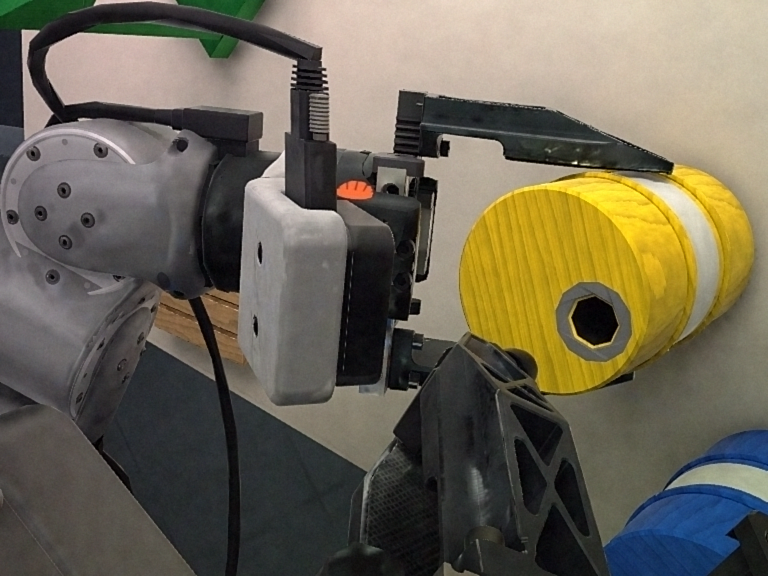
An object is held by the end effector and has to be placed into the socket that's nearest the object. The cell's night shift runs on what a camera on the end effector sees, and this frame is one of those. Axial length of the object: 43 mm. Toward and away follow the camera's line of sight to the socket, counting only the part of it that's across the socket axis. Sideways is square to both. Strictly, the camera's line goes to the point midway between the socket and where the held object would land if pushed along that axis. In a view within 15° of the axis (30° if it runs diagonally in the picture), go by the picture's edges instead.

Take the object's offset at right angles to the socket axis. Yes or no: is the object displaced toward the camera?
No
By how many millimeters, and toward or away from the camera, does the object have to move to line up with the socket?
6.7 mm toward the camera.
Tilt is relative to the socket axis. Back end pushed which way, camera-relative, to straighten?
Away from the camera.
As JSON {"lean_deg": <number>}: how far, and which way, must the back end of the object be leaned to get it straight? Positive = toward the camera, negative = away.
{"lean_deg": -4.1}
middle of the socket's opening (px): [592, 321]
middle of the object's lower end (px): [521, 367]
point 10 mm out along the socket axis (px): [575, 330]
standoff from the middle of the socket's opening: 2.98 cm
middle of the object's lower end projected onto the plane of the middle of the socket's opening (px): [577, 340]
